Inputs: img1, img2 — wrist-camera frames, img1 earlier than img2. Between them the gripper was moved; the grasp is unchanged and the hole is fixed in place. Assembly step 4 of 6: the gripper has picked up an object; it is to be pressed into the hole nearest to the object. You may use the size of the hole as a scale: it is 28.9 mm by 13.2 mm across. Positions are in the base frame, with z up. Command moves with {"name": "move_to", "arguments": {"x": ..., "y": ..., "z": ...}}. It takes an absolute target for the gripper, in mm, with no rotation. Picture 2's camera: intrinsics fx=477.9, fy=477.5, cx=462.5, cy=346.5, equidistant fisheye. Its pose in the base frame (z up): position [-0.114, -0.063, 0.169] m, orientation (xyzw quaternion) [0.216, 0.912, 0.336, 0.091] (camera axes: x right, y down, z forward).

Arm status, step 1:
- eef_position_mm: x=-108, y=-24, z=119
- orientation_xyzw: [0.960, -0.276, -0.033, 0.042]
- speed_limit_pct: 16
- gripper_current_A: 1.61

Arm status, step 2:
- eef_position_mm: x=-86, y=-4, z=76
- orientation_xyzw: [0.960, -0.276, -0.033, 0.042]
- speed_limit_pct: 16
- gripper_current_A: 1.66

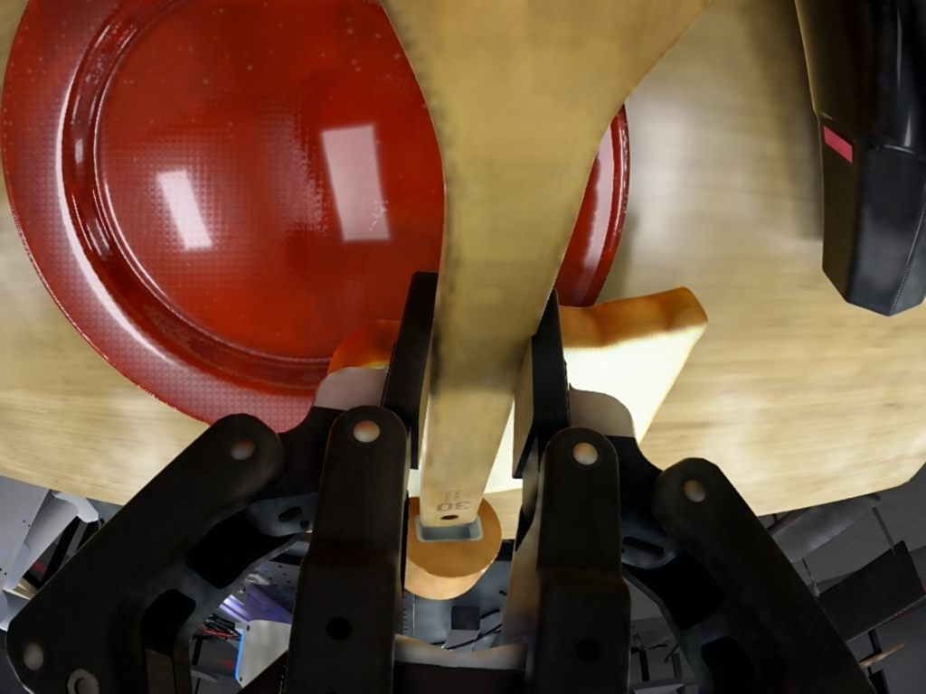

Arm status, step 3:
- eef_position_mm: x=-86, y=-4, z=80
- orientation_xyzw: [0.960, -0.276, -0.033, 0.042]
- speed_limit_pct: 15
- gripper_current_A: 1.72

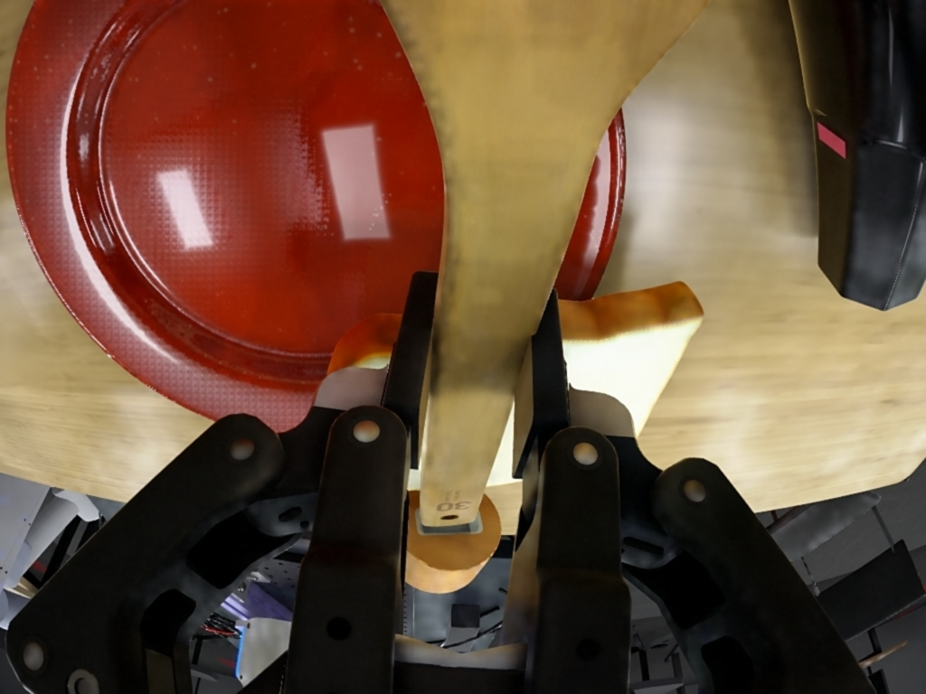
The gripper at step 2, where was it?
x=-86, y=-4, z=76
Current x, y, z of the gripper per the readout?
x=-86, y=-4, z=80
